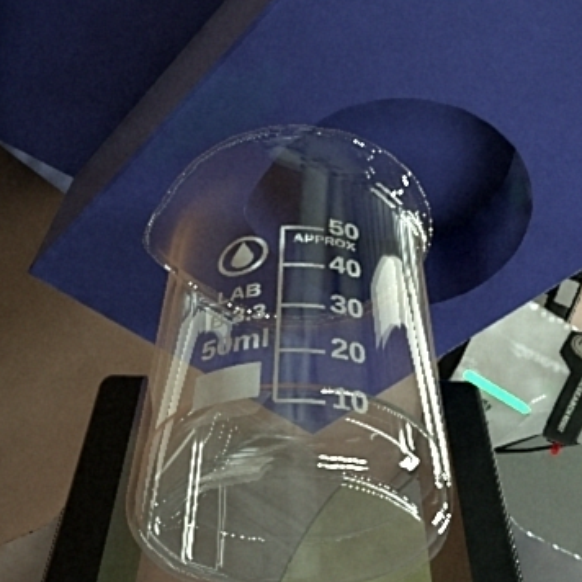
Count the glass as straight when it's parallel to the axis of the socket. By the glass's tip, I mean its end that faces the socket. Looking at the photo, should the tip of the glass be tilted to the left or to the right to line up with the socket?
To the right.

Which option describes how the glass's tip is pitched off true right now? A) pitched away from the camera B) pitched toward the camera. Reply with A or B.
B

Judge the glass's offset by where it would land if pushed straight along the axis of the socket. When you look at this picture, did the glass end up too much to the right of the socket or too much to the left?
left

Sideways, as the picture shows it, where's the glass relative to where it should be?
Too far left

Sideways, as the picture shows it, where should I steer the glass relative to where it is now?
Further right

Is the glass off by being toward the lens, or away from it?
Away from the lens, 2.5 mm.
